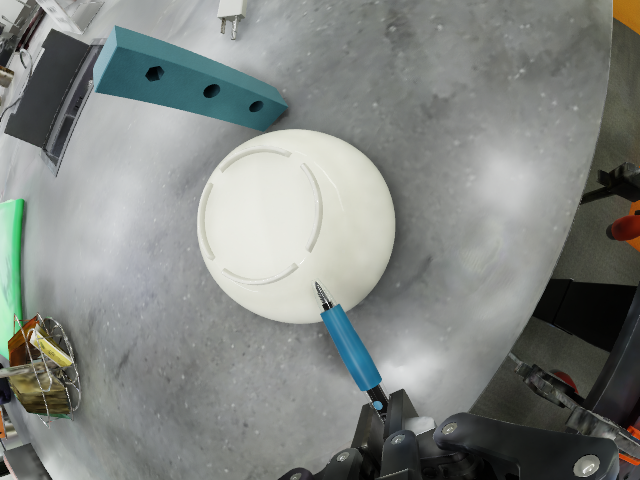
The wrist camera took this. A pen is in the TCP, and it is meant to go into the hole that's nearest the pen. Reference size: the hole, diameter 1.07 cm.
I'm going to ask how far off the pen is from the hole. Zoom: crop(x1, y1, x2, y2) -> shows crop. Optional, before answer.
crop(20, 60, 400, 440)
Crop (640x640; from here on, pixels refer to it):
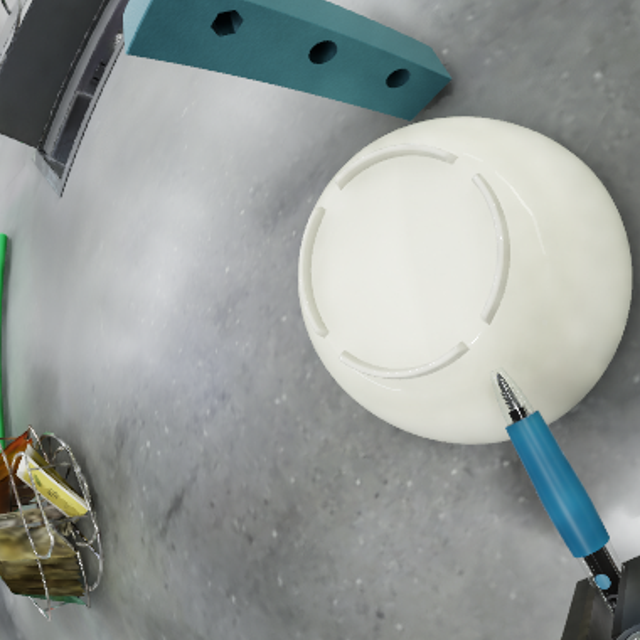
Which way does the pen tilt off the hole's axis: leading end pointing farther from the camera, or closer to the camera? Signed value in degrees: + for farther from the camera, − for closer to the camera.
-3
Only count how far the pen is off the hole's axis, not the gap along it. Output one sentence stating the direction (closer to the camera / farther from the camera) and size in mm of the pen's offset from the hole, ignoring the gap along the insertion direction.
The pen is 2.0 mm farther from the camera.
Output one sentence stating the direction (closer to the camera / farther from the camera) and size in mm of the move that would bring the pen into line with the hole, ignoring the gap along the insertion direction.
Move it 2.0 mm closer to the camera.
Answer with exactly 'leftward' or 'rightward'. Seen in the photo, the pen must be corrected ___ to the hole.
leftward
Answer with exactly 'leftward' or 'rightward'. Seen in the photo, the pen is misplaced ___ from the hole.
rightward
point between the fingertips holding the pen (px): (627, 594)
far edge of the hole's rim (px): (327, 61)
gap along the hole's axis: 123.7 mm
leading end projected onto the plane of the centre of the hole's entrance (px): (329, 53)
